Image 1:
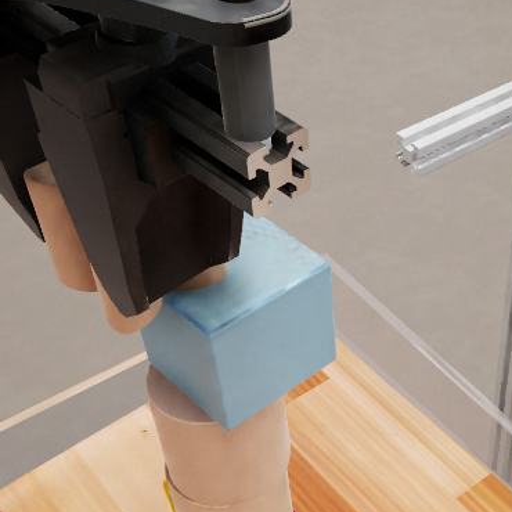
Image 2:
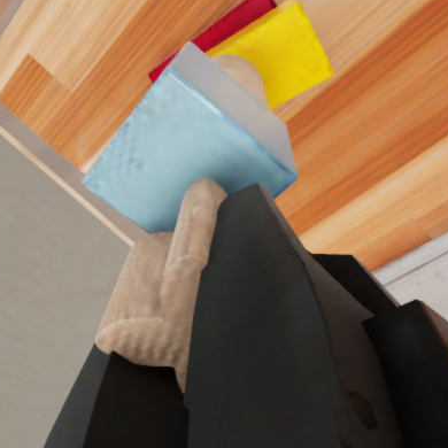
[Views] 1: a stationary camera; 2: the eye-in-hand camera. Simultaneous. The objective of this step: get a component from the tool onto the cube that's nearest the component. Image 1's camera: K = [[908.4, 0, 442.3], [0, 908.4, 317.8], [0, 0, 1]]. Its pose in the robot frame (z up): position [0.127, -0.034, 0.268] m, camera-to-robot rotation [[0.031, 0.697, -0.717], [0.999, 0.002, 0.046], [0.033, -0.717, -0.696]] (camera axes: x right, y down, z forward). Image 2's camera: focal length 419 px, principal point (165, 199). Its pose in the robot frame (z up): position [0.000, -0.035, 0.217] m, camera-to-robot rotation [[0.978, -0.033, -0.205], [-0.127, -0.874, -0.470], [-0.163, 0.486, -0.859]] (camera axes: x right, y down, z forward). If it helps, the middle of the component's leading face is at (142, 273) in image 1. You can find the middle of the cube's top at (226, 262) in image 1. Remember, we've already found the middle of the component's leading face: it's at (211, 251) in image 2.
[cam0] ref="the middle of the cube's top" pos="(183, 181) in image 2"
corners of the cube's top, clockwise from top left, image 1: (119, 263), (242, 198), (332, 261), (207, 337)
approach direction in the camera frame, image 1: [-0.03, 0.72, 0.70]
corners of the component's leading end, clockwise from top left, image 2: (198, 169), (305, 248), (221, 318), (125, 254)
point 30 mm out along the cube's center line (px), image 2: (153, 288)
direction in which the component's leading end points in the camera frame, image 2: [0.16, -0.47, 0.87]
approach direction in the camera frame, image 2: [0.16, -0.49, 0.86]
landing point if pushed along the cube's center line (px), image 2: (211, 249)
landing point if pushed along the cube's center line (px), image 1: (143, 275)
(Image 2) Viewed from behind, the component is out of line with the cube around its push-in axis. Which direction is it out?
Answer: Counterclockwise
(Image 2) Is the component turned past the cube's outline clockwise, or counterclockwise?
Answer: counterclockwise
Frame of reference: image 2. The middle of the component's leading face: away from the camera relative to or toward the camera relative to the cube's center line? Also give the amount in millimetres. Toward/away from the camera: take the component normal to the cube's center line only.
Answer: away, 14.2 mm
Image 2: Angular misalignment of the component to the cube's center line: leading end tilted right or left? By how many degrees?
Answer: 0°
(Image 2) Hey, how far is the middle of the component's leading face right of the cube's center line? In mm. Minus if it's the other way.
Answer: 7.8
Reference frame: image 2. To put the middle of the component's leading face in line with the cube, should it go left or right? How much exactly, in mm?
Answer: left, 7.8 mm
